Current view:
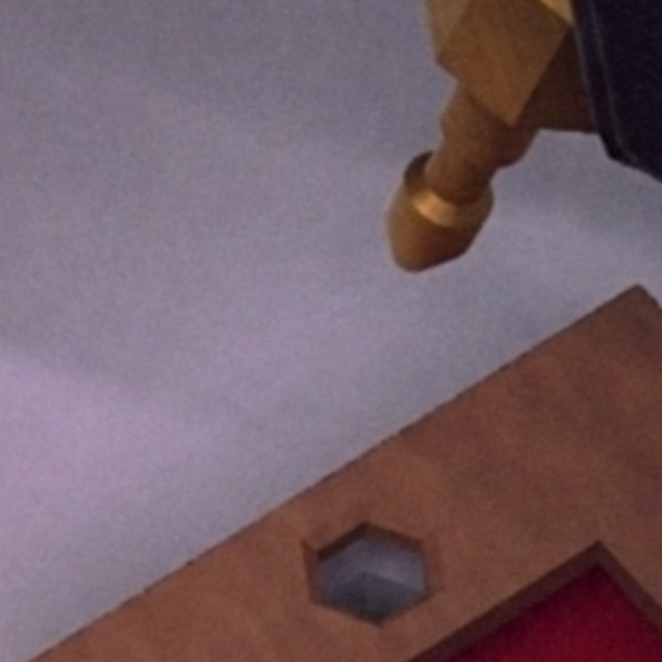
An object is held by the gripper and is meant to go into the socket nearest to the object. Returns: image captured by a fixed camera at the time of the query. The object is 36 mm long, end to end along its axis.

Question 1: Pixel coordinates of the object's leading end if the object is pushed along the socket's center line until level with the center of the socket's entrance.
[408, 521]

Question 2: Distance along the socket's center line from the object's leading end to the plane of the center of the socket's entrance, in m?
0.0300 m

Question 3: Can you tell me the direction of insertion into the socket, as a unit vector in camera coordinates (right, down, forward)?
[0.06, 0.59, 0.81]

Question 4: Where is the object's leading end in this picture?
[408, 258]

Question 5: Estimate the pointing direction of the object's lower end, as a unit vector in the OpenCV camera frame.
[-0.27, 0.57, 0.77]

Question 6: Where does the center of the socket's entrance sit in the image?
[372, 562]

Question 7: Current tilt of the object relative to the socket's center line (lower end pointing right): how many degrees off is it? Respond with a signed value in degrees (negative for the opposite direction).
-19

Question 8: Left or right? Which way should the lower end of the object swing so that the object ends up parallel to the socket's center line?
Right

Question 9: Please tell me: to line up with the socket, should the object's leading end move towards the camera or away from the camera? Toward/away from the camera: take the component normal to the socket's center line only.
Towards

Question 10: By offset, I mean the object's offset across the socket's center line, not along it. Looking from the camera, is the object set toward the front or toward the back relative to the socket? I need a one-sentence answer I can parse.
It is set toward the back.
